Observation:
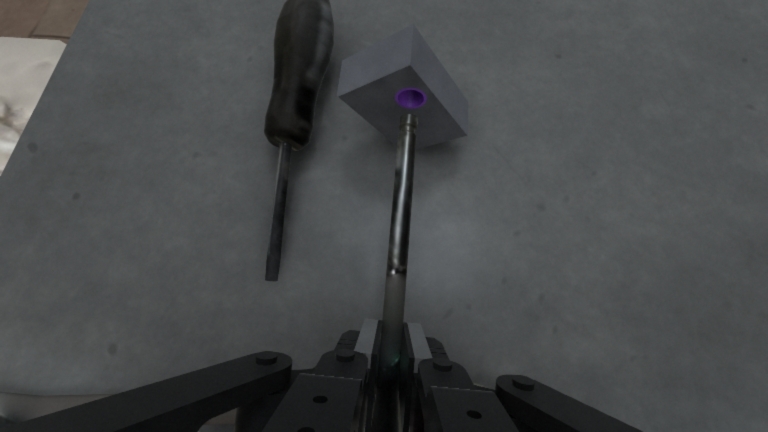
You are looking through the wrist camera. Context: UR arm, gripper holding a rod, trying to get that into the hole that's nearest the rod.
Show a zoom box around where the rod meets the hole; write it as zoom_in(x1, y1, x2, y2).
zoom_in(340, 60, 470, 190)
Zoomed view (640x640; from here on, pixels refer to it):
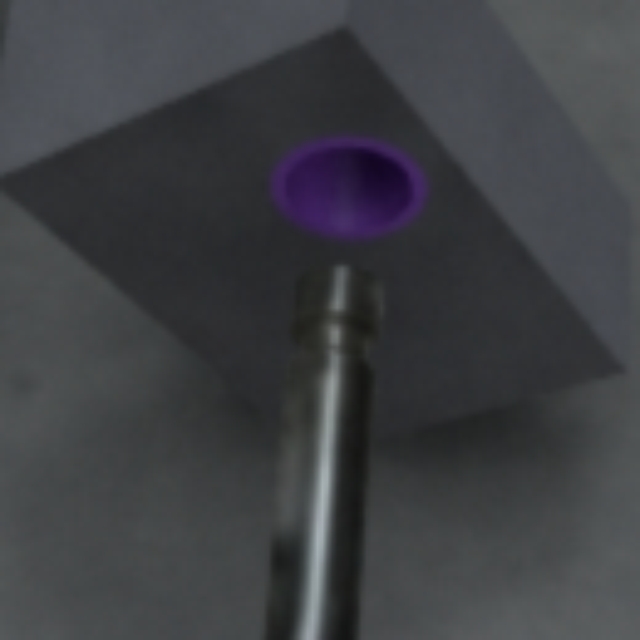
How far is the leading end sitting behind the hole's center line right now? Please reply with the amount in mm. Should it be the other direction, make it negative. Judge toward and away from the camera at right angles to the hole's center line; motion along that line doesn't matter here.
+0.5
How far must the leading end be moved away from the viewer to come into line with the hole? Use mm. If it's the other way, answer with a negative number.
-0.5
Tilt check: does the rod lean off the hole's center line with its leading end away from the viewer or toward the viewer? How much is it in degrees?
toward, 3.7°
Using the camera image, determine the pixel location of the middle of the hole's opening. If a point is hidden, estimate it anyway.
(348, 190)
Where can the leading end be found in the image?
(338, 286)
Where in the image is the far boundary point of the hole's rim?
(345, 230)
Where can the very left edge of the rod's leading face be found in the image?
(293, 283)
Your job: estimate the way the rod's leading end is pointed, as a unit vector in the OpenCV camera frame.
[0.09, -0.96, 0.26]
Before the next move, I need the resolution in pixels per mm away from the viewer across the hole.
7.2
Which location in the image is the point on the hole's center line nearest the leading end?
(341, 282)
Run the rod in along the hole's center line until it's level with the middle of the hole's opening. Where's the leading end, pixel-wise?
(345, 193)
